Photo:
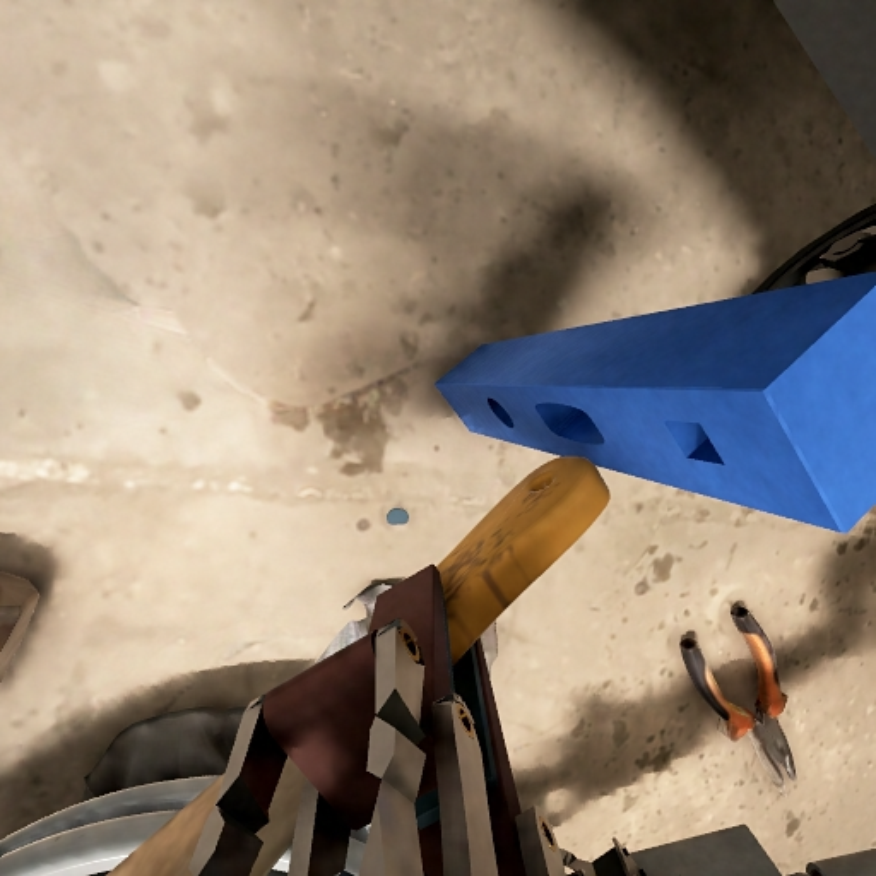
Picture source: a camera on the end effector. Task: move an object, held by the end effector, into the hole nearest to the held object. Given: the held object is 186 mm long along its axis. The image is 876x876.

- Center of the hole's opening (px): (567,423)
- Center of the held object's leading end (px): (582,471)
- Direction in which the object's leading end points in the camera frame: [0.70, -0.58, 0.42]
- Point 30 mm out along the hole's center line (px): (504,477)
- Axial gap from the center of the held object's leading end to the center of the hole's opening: 6.3 mm
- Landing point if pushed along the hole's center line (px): (594,460)
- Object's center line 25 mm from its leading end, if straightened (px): (531,517)
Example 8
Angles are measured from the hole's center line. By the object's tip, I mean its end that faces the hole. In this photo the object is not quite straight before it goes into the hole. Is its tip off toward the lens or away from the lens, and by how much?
Away from the lens, 16°
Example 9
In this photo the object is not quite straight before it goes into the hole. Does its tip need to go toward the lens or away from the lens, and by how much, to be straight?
Toward the lens, 16°
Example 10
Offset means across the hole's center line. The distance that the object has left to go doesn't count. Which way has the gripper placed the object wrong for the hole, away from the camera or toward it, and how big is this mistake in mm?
Away from the camera, 6.0 mm.
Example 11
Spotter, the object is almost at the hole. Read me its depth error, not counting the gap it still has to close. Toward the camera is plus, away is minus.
-6.0 mm
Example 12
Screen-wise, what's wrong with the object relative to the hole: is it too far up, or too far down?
It's too far down on the screen.
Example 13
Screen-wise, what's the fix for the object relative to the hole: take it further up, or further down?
Take it further up on the screen.
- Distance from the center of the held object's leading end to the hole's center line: 17.4 mm
